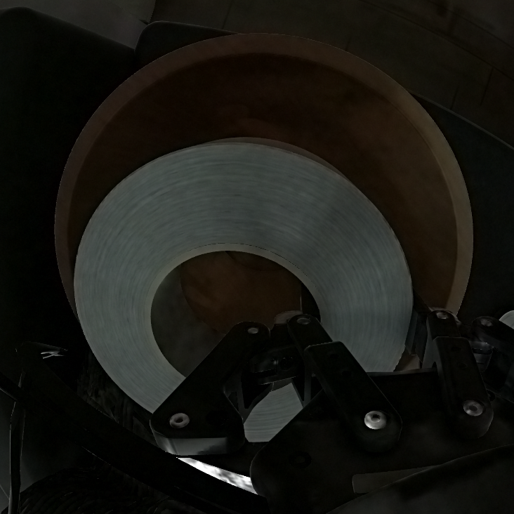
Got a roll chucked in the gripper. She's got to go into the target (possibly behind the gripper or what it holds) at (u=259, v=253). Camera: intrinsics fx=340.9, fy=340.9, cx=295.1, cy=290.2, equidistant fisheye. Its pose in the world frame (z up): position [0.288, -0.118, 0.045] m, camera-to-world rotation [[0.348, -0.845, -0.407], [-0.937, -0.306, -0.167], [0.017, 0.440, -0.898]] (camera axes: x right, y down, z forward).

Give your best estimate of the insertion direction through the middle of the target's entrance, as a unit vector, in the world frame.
[0.00, 0.00, -1.00]

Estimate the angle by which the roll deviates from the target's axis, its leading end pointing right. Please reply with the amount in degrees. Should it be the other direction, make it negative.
-0.7

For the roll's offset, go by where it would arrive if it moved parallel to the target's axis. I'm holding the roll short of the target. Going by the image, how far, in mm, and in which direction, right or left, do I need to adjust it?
4 mm, right

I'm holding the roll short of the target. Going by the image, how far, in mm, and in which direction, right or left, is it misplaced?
4 mm, left

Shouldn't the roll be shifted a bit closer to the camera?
No

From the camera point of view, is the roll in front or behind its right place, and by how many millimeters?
In front, 12 mm

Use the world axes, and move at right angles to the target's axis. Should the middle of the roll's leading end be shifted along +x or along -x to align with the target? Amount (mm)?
-x, 11 mm

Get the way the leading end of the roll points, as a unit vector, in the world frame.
[0.03, 0.01, -1.00]

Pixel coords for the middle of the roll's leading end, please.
(245, 282)

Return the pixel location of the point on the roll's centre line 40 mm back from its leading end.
(236, 322)

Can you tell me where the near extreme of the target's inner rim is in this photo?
(305, 91)

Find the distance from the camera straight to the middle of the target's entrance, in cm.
26.7 cm

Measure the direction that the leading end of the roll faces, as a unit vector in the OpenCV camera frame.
[-0.02, -0.47, 0.88]

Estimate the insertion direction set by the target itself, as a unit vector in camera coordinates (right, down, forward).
[-0.02, -0.44, 0.90]

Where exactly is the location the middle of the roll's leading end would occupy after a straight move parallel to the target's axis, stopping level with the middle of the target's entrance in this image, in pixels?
(258, 238)

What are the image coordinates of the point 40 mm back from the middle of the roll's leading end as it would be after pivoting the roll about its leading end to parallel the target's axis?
(235, 320)
